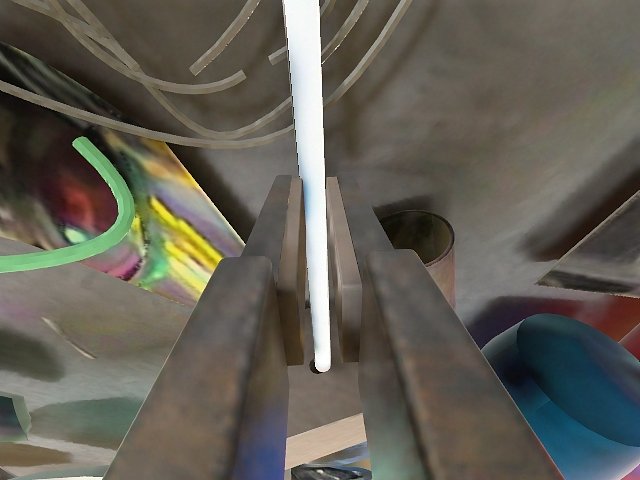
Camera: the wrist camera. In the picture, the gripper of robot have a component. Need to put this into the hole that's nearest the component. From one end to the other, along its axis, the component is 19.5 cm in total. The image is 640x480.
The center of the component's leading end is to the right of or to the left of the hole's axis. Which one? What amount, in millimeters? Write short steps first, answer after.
Leading end at [323, 365], hole at [317, 365]
Gap along the axis ≈ 1.0 mm
Pushed straight in, it lands at [323, 366]
Its miss has a component of 5.4 px right
Scale that way ≈ 1.96 px/mm
Offset = 5.4 / 1.96 = 2.8 mm
Answer: 2.8 mm right

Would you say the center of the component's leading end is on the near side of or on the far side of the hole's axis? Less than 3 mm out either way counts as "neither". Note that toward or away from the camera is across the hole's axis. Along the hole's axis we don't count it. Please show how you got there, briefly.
Leading end at [323, 365], hole at [317, 365]
Gap along the axis ≈ 1.0 mm
Pushed straight in, it lands at [323, 366]
Its miss has a component of 1.0 px to the near side
Scale that way ≈ 1.9 px/mm
Offset = 1.0 / 1.9 = 0.5 mm
Answer: neither

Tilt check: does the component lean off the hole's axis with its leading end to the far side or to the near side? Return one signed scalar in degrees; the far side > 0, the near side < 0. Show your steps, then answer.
If it were straight, the component would be seen about 26° from end-on
It's seen about 31° from end-on
Its tail end leans 31 - 26 = 5° to the far side, so its leading end points to the near side
Answer: -5

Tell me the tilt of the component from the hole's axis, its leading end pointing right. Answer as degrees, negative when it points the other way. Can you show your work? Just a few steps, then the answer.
Leading end at [323, 365]
50 mm back along its center line: [318, 298]
If it were straight, that would be at [322, 305]
The difference has a component of 3.0 px left
At about 2.48 px/mm, that's 3.0 / 2.48 = 1.2 mm
Its tail end leans asin(1.2 / 50) = 1° that way, so its leading end points right
Answer: +1
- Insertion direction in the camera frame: [0.01, 0.75, 0.66]
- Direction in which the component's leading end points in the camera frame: [0.04, 0.80, 0.60]
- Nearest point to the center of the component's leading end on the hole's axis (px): [317, 364]
